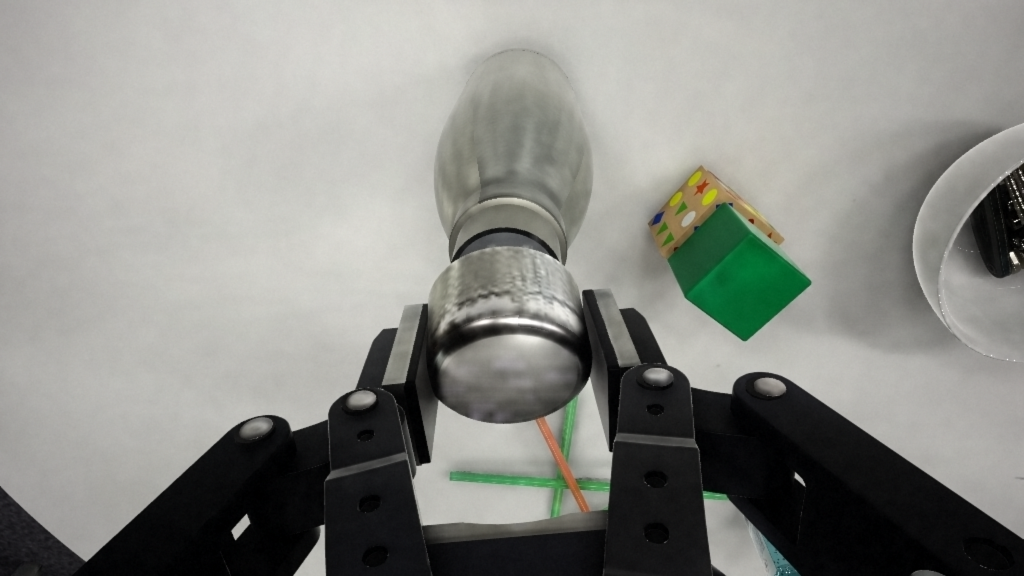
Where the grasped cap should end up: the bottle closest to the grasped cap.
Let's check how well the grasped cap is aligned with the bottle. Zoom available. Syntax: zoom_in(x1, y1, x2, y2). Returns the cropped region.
zoom_in(380, 130, 650, 400)
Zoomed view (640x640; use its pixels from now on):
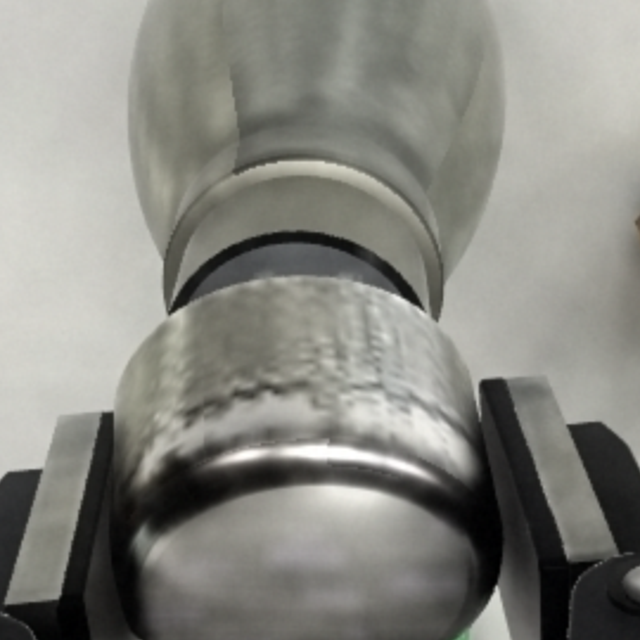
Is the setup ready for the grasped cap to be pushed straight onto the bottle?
Not yet. Swing the grasped cap's rear end 6° to the left and 14° nearer to the camera, pivoting on its leading end. Then push it straight on.
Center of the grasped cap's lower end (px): (294, 406)
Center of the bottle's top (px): (297, 357)
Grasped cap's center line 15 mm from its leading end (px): (301, 507)
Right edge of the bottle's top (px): (435, 366)
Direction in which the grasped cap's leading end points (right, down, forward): [-0.06, -0.67, 0.74]
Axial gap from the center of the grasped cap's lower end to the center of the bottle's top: 11.7 mm
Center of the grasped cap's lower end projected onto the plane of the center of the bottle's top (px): (297, 357)
